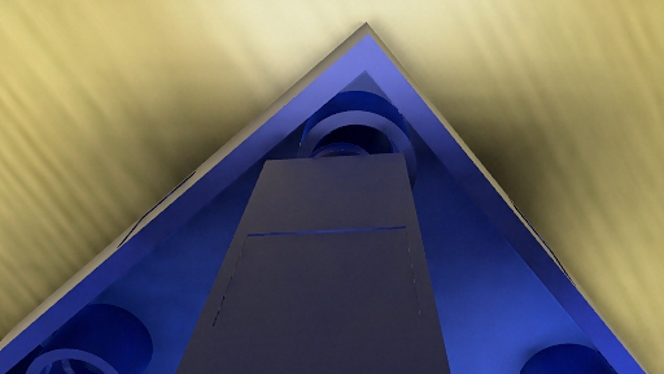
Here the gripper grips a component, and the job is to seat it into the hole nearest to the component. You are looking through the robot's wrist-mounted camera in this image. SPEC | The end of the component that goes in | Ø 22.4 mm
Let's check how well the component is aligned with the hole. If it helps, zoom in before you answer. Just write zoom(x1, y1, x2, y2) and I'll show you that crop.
zoom(210, 0, 540, 330)
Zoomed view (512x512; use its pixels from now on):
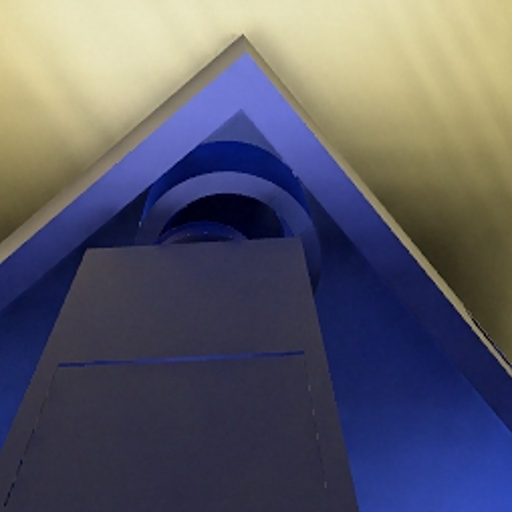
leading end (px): (204,277)
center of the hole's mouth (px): (226,264)
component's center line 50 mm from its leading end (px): (193,427)
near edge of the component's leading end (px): (205,218)
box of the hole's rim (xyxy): [153, 193, 299, 332]
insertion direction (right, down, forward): [0.03, -0.35, 0.94]
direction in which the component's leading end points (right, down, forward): [0.04, -0.37, 0.93]
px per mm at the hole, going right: 6.0
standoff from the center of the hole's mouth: 0.8 mm
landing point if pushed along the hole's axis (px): (204,275)

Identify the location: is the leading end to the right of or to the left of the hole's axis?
left

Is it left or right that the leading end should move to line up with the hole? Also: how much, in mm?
right, 3.7 mm

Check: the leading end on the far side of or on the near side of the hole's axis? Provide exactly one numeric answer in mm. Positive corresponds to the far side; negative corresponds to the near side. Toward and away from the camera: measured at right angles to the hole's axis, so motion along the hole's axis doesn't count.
+2.1

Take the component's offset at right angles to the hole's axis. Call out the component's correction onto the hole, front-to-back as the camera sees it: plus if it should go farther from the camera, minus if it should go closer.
-2.1 mm

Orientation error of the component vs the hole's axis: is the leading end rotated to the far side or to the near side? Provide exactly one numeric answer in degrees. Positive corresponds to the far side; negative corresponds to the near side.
-1
